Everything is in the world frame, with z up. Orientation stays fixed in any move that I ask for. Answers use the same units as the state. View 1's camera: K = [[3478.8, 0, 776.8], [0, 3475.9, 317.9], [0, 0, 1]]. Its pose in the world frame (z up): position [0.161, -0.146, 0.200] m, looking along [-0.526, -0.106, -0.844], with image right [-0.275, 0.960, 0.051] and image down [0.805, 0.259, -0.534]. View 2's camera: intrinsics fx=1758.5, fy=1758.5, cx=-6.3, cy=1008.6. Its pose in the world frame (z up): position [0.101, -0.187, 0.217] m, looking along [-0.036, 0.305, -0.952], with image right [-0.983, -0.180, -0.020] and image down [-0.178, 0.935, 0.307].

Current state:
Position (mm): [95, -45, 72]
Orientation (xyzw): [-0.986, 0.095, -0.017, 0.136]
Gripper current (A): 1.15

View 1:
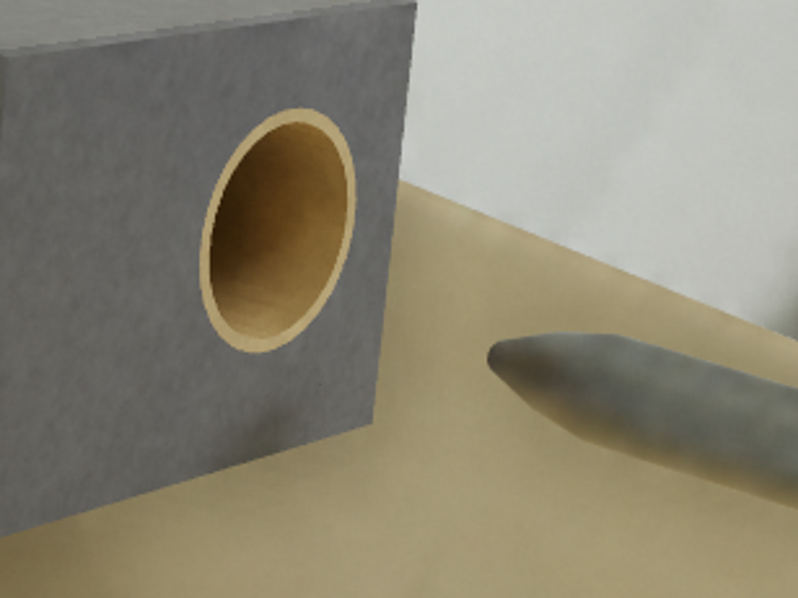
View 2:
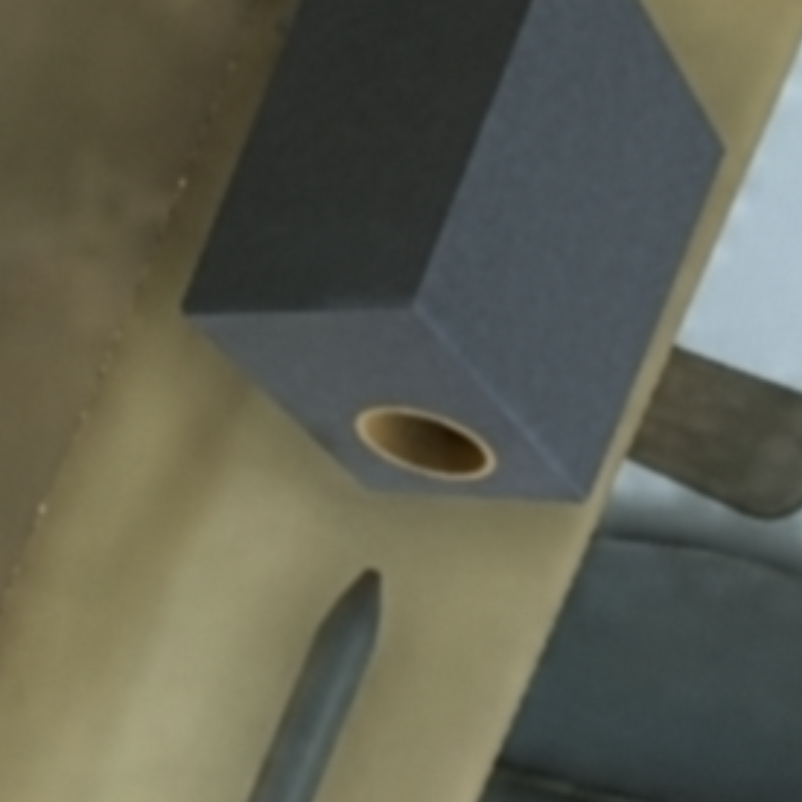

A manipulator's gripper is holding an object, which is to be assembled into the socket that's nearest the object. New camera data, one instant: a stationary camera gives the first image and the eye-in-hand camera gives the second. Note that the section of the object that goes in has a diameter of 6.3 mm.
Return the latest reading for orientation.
[-0.986, 0.095, -0.017, 0.136]
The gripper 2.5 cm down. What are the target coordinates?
[95, -45, 47]
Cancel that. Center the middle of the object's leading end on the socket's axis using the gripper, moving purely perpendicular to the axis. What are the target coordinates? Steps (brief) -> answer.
Now at [95, -45, 72]
Move by [1, -3, 9]
x: 95 + 1 = 96
y: -45 - 3 = -48
z: 72 + 9 = 81
Answer: [96, -48, 81]
